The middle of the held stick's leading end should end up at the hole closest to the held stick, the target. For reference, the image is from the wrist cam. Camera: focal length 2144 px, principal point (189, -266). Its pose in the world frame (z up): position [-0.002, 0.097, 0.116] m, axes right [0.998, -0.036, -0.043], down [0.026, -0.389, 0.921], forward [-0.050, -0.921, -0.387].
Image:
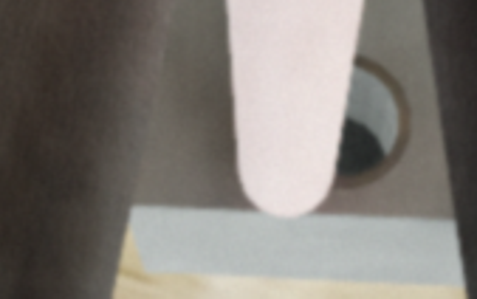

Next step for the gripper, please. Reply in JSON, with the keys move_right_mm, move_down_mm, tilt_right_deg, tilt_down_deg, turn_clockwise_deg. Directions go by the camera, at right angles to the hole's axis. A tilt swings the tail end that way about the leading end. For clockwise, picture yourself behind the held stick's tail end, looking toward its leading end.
{"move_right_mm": 4.9, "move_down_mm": -4.9, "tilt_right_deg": 0, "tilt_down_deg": 0, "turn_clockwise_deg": 0}
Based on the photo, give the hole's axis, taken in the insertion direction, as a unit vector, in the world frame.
[0.00, -1.00, 0.00]
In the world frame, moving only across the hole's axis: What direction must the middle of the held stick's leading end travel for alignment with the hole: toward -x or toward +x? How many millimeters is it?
+x, 4.7 mm
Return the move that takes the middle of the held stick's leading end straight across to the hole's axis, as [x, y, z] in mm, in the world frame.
[4.7, 0.0, -5.2]
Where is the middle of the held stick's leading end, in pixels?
(286, 173)
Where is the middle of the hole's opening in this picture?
(342, 120)
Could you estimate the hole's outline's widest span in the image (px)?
114 px
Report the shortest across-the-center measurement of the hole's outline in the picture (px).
109 px
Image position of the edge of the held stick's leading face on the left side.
(239, 173)
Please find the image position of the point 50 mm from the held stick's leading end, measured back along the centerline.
(293, 17)
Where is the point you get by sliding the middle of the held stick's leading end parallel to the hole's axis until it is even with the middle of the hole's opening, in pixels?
(286, 177)
